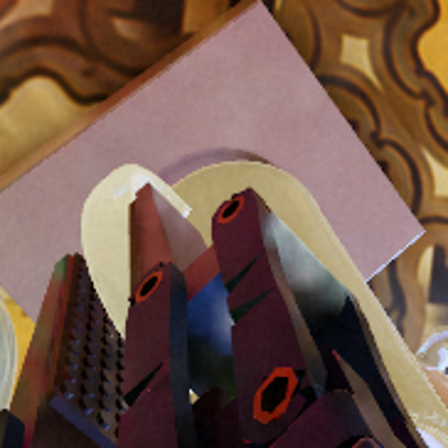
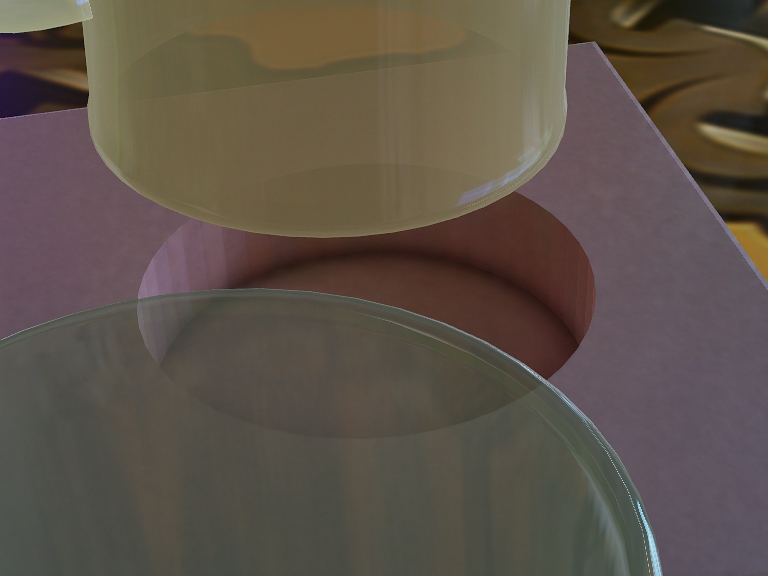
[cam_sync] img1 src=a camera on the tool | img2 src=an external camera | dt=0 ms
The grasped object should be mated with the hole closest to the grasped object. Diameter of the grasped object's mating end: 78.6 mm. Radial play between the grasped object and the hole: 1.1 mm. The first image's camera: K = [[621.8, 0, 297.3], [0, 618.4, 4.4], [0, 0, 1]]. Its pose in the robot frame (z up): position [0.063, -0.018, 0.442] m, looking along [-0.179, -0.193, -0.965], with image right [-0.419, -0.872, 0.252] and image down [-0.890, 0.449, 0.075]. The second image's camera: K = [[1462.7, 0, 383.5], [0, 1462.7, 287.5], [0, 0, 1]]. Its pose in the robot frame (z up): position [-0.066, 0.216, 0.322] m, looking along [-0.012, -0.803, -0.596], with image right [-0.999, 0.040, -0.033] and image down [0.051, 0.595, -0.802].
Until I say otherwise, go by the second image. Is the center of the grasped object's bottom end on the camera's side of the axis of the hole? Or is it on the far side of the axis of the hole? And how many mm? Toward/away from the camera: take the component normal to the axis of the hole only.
Far side, 4.9 mm
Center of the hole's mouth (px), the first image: (216, 234)
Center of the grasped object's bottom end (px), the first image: (232, 254)
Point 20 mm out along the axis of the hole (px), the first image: (222, 255)
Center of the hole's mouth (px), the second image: (366, 283)
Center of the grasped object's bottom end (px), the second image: (328, 106)
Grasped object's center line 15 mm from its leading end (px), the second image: (327, 24)
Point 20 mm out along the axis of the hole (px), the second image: (361, 189)
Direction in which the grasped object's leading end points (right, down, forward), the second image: [-0.01, 0.80, 0.60]
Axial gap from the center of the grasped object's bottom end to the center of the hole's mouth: 33.5 mm
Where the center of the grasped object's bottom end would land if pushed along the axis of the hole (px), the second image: (339, 269)
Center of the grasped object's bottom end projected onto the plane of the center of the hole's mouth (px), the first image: (221, 220)

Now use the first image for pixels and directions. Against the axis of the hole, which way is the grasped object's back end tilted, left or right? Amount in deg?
Right, 0.4°
